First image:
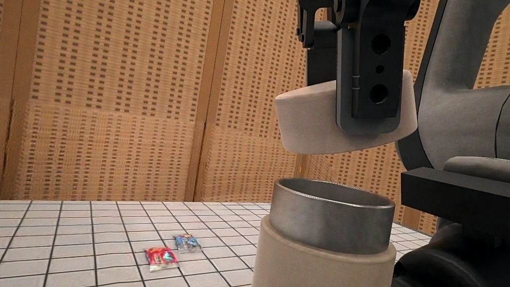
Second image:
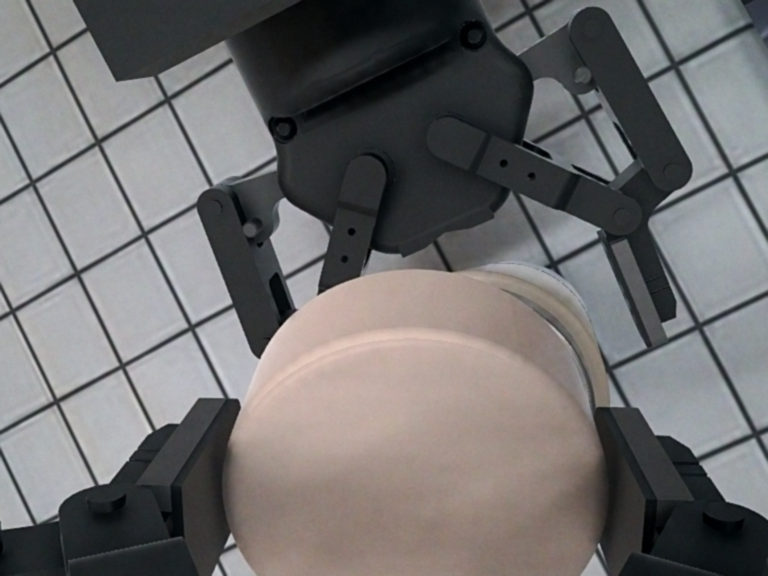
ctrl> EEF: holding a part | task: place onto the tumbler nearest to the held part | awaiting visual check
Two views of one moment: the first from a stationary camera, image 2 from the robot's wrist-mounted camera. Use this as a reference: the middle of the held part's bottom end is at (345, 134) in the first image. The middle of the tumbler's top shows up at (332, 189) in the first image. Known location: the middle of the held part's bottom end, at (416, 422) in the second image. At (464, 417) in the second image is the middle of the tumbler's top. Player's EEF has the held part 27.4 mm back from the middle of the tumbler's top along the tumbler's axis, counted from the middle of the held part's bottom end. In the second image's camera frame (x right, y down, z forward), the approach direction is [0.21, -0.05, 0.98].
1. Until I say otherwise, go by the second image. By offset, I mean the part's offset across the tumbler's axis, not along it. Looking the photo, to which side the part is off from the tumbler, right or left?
Left
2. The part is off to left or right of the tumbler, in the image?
Left
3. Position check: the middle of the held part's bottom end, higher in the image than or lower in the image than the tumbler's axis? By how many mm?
4.3 mm higher
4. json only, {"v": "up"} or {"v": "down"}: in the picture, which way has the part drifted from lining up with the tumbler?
{"v": "up"}
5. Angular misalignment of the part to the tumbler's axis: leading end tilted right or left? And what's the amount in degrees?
8.3 degrees left
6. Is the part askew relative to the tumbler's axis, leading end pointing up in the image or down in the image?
up
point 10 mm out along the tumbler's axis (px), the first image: (335, 169)
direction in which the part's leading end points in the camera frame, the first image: [0.22, 0.96, 0.20]
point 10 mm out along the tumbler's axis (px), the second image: (458, 427)
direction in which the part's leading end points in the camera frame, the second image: [0.05, -0.41, 0.91]
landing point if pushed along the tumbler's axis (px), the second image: (438, 397)
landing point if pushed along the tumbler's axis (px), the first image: (337, 188)
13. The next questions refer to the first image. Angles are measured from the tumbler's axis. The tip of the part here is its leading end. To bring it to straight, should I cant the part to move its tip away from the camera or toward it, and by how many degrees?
Tip toward the camera, 15.3°
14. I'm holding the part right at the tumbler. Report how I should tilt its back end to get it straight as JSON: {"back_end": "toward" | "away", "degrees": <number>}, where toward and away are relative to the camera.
{"back_end": "away", "degrees": 15.3}
